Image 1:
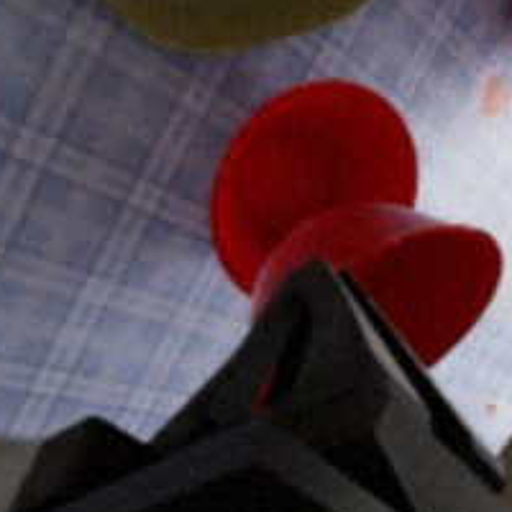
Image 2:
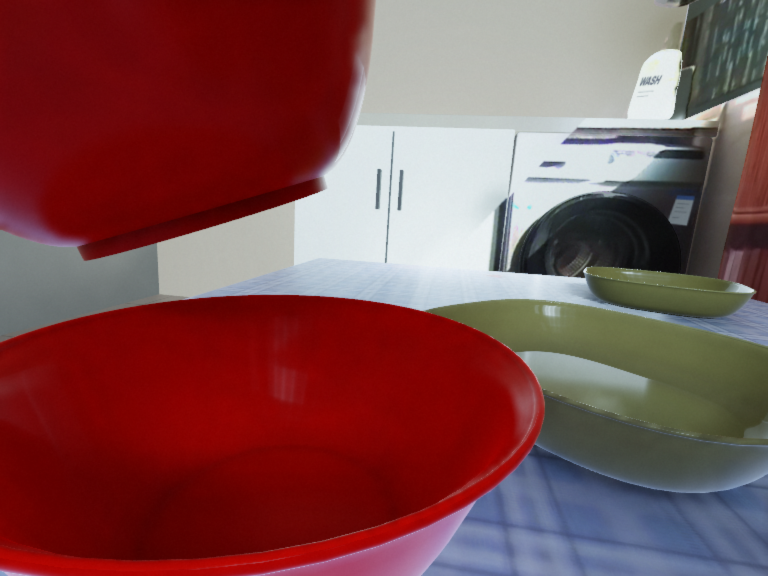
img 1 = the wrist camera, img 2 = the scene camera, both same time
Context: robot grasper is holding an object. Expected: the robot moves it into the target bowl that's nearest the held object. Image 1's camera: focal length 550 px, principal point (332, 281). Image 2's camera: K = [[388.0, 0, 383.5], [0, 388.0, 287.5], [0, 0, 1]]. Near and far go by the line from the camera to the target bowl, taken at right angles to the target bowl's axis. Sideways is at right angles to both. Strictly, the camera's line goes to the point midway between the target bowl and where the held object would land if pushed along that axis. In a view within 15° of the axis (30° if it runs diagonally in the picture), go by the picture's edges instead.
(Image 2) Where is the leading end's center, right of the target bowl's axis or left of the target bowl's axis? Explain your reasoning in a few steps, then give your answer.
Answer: Leading end at (217, 219), target bowl at (277, 347)
Gap along the axis ≈ 27.2 mm
Pushed straight in, it lands at (219, 330)
Its miss has a component of 58.0 px left
Scale that way ≈ 4.5 px/mm
Offset = 58.0 / 4.5 = 12.9 mm
Answer: left
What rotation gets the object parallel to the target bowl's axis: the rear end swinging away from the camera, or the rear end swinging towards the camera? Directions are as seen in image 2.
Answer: away
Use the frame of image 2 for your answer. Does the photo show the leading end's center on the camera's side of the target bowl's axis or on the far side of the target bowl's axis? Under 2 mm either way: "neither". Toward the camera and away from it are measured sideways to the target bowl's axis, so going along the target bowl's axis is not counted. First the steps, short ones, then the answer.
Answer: Image 2: leading end at (217, 219), target bowl at (277, 347)
Image 1: leading end at (324, 256), target bowl at (324, 205)
Let g be the gap along the axis, d the offset away from image 2's camera, and s the offset to the right in image 2
s ≈ -12.9 mm
In image 2 it looks 30.2 mm out along the axis: 0.94 g + 0.33 d + 0.03 s = 30.2
In image 1 it looks 10.9 mm out along the axis: 0.59 g - 0.7 d - 0.4 s = 10.9
Solving: g = 27.3 mm, d = 14.8 mm
Answer: far side
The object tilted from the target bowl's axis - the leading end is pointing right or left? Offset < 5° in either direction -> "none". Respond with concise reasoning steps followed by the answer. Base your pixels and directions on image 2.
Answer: Leading end at (217, 219)
30 mm back along its center line: (161, 82)
If it were straight, that would be at (214, 82)
The difference has a component of 53.6 px left
At about 5.19 px/mm, that's 53.6 / 5.19 = 10.3 mm
Its rear end leans asin(10.3 / 30) = 20° that way, so its leading end points right
Answer: right
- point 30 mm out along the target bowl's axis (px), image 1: (360, 227)
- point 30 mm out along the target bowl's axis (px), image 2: (278, 211)
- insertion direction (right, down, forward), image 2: [-0.06, 0.98, 0.18]
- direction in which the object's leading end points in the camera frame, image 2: [0.26, 0.91, 0.31]
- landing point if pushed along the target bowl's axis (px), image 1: (294, 234)
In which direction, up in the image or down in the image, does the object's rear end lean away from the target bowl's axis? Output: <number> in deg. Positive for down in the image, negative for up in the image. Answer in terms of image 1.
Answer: 16
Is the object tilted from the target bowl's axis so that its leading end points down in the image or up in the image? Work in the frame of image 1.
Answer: up
